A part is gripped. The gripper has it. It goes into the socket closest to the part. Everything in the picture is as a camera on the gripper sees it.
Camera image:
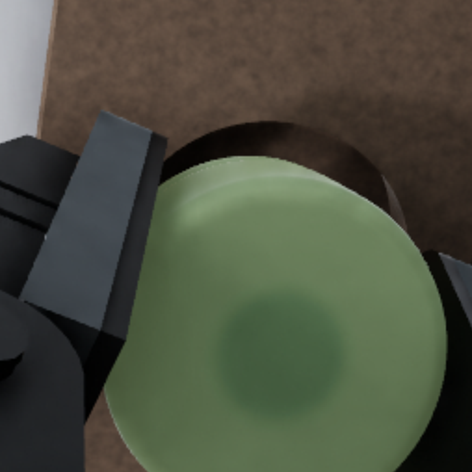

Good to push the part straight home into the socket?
Not yet. Swing the part's tail end 7° left and 12° farther from the camera, pivoting on its leading end. Move the part 3 mm right and 4 mm farther from the camera. Then guide it straight in.
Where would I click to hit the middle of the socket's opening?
(265, 260)
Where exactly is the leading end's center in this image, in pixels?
(247, 303)
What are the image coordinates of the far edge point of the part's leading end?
(274, 445)
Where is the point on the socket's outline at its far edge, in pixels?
(285, 387)
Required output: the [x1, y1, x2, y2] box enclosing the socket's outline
[120, 122, 408, 388]
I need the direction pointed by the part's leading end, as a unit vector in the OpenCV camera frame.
[-0.14, -0.05, 0.99]
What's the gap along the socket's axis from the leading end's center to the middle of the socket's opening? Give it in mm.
19 mm
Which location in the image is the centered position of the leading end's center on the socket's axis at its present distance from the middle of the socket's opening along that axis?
(279, 339)
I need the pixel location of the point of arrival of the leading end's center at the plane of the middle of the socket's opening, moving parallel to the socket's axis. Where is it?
(237, 230)
